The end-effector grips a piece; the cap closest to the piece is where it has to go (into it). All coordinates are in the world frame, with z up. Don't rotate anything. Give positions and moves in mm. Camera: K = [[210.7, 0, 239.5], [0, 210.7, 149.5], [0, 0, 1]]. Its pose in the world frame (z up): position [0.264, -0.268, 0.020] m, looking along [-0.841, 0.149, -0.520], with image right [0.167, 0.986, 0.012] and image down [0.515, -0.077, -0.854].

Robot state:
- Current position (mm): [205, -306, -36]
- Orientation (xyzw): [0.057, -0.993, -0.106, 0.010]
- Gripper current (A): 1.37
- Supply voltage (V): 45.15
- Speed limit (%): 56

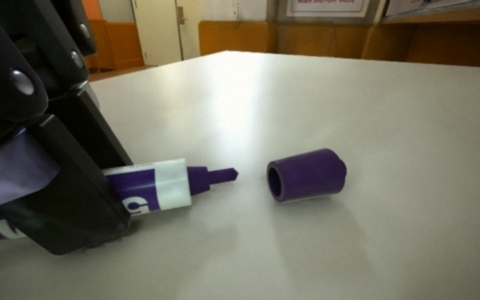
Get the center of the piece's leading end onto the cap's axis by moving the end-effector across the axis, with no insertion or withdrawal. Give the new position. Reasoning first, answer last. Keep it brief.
Now at [205, -306, -36]
Move by [7, 1, -2]
x: 205 + 7 = 212
y: -306 + 1 = -305
z: -36 - 2 = -38
=> [212, -305, -38]
